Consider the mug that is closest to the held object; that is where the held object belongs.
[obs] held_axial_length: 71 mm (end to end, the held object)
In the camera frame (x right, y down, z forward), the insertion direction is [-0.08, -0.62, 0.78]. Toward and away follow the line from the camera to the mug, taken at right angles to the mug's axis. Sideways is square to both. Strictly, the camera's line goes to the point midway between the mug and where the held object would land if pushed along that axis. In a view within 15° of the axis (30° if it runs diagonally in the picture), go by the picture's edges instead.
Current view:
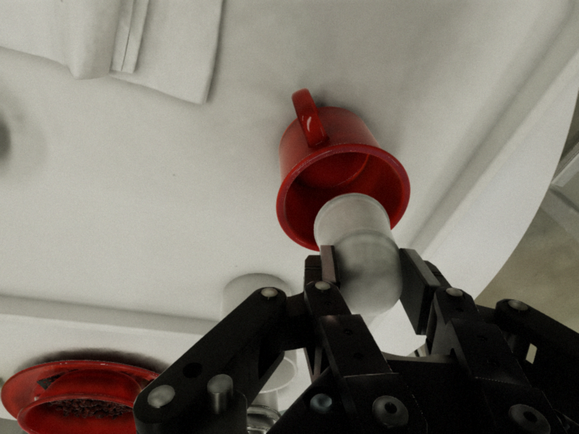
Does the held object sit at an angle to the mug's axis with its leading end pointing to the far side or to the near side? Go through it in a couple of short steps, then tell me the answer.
If it were straight, the held object would be seen about 43° from end-on
It's seen about 23° from end-on
Its rear end leans 43 - 23 = 20° to the near side, so its leading end points to the far side
Answer: Far side

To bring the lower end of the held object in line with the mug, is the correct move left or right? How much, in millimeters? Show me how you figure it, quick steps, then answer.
Leading end at [351, 228], mug at [344, 206]
Gap along the axis ≈ 28.7 mm
Pushed straight in, it lands at [342, 200]
Its miss has a component of 0.2 px left
Scale that way ≈ 1.5 px/mm
Offset = 0.2 / 1.5 = 0.1 mm
Answer: 0.1 mm right

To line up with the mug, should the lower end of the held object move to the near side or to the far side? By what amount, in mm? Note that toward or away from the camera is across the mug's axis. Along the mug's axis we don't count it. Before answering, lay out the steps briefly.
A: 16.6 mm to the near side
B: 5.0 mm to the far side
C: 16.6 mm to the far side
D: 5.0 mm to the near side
Leading end at [351, 228], mug at [344, 206]
Gap along the axis ≈ 28.7 mm
Pushed straight in, it lands at [342, 200]
Its miss has a component of 5.7 px to the near side
Scale that way ≈ 1.15 px/mm
Offset = 5.7 / 1.15 = 5.0 mm
Answer: B
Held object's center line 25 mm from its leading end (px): [357, 245]
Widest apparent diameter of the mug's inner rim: 123 px
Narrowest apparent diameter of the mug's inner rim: 94 px
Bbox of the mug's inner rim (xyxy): [283, 152, 404, 249]
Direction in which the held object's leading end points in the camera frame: [0.04, -0.34, 0.94]
